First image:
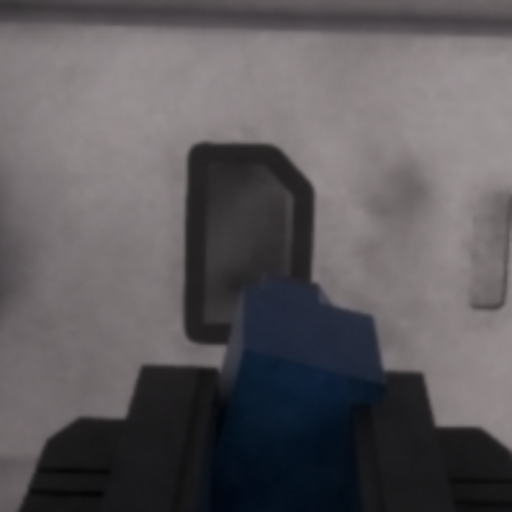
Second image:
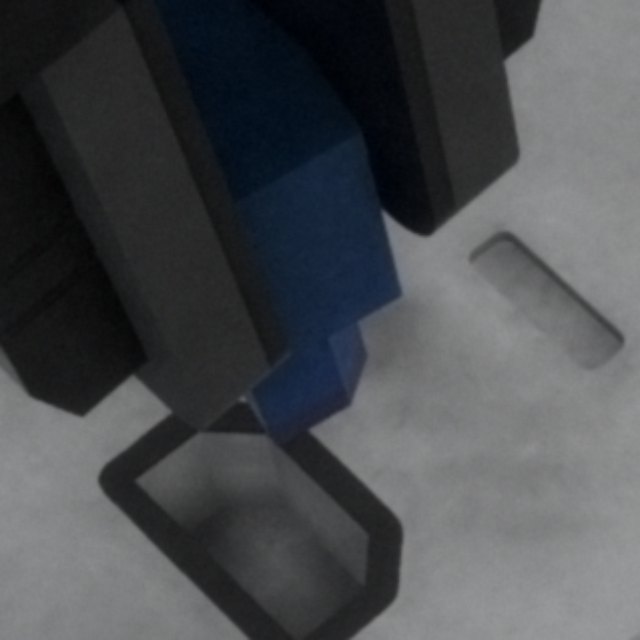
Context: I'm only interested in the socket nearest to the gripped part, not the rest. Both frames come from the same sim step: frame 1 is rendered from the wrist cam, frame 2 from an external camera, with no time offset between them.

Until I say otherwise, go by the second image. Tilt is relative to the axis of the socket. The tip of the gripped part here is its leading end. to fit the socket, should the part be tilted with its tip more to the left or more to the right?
left

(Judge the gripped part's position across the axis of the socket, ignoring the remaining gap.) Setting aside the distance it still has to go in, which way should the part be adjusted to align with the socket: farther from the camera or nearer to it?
Farther

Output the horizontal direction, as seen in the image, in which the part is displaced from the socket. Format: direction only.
right

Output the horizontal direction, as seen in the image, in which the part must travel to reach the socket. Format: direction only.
left
